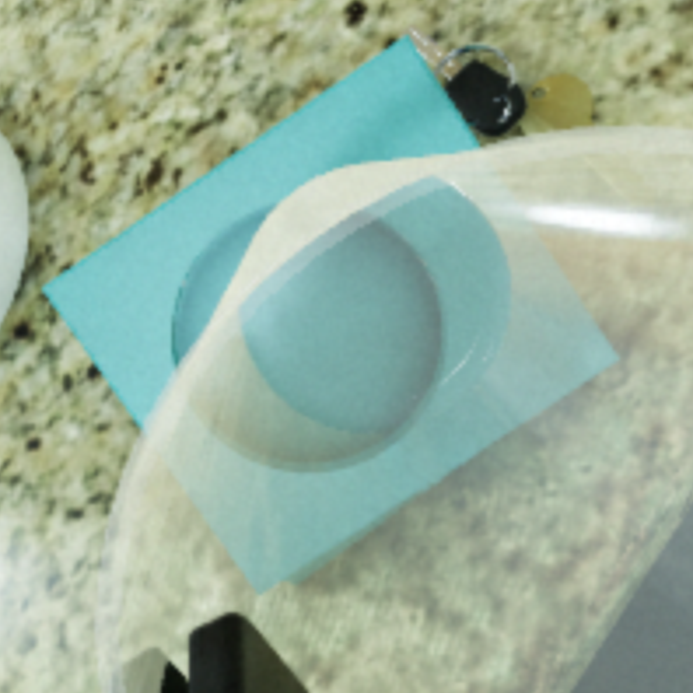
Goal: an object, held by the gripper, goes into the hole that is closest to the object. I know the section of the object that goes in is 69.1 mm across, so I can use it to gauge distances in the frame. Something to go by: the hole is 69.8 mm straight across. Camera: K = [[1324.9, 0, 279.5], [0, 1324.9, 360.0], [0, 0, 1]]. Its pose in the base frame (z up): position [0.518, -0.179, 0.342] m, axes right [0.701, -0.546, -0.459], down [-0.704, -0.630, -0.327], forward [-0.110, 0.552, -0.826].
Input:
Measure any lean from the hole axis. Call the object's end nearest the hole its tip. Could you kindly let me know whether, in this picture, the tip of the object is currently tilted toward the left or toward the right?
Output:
The tip is tilted toward the left.
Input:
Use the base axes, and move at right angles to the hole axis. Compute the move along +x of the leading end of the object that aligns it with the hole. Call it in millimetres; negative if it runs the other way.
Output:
-18.8
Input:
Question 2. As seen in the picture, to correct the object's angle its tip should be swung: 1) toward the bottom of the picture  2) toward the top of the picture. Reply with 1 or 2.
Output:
1
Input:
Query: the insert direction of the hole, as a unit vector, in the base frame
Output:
[0.00, 0.63, -0.78]
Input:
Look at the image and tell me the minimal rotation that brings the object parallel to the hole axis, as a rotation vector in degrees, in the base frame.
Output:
[-7, 1, 1]
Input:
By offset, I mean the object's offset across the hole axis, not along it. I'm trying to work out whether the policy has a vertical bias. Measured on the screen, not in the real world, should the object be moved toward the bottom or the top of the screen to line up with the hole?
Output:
Bottom
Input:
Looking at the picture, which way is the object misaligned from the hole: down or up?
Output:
Up
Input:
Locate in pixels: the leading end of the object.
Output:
(373, 298)
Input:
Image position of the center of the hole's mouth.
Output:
(309, 338)
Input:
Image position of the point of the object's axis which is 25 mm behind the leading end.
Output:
(387, 319)
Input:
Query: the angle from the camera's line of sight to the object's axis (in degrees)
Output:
14
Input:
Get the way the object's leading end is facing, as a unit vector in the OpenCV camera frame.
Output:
[-0.06, -0.24, 0.97]
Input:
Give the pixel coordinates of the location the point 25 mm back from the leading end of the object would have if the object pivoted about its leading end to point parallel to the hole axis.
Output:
(379, 308)
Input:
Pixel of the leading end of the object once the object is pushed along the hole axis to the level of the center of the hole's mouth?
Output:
(372, 296)
